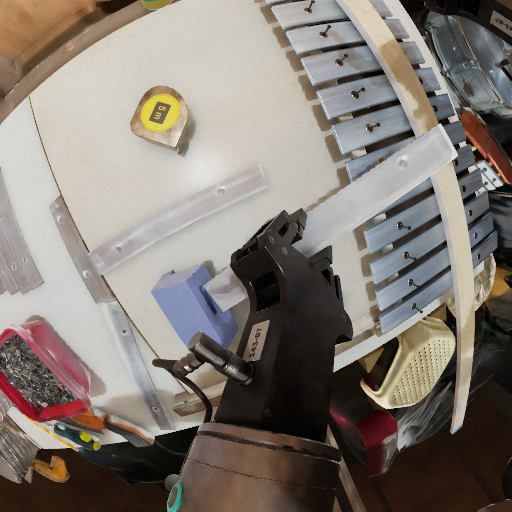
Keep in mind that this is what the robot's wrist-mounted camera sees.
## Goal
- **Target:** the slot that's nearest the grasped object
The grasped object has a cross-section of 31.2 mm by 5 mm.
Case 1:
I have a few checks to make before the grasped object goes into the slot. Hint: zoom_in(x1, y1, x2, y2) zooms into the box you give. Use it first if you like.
zoom_in(180, 250, 280, 350)
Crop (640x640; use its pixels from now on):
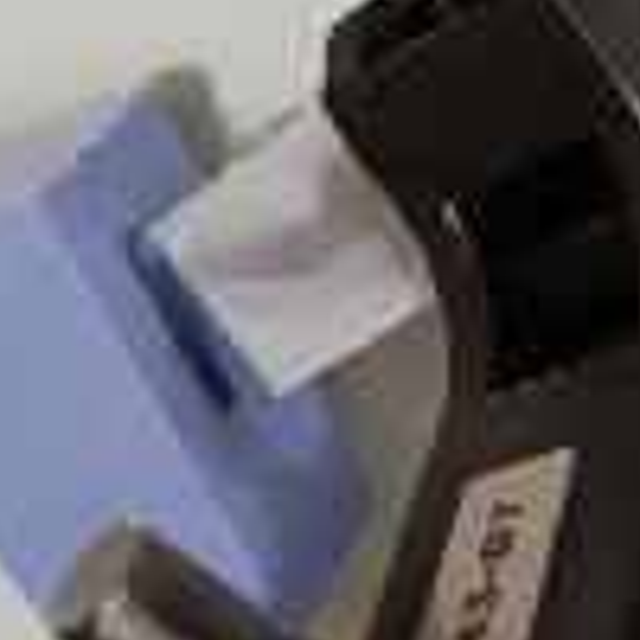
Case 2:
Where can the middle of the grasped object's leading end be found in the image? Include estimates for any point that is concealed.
[214, 311]
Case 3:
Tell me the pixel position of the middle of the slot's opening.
[180, 322]
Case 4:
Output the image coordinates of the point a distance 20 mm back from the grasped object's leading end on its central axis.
[309, 250]
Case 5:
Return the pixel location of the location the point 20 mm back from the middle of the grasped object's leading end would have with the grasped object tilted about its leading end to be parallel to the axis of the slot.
[325, 284]
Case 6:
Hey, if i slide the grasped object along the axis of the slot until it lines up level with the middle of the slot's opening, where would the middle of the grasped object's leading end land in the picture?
[194, 315]
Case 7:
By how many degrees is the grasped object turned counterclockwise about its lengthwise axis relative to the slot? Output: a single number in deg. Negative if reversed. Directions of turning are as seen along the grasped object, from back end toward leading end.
-2
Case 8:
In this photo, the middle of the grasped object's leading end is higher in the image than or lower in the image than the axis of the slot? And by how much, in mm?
0.5 mm higher
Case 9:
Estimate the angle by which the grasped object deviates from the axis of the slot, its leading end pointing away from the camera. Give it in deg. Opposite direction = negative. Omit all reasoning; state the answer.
3
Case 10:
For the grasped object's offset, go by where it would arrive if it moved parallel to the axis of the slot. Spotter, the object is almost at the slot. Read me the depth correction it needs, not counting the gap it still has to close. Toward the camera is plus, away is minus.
+3.8 mm
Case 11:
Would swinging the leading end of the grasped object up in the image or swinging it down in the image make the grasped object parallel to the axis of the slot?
up
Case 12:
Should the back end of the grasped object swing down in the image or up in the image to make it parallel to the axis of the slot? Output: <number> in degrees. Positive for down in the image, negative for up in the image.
15
